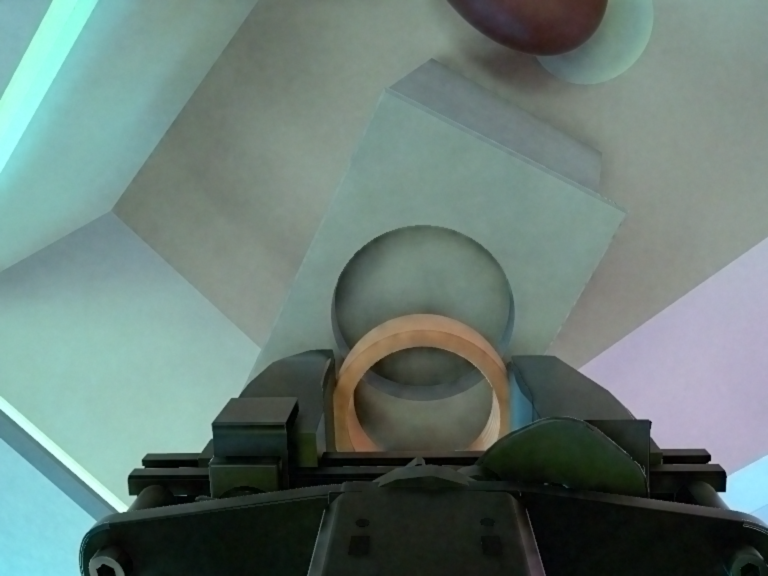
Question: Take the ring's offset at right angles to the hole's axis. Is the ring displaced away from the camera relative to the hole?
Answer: Yes
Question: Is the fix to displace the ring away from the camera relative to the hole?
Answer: No
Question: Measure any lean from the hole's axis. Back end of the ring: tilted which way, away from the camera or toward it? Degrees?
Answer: Toward the camera, 4°
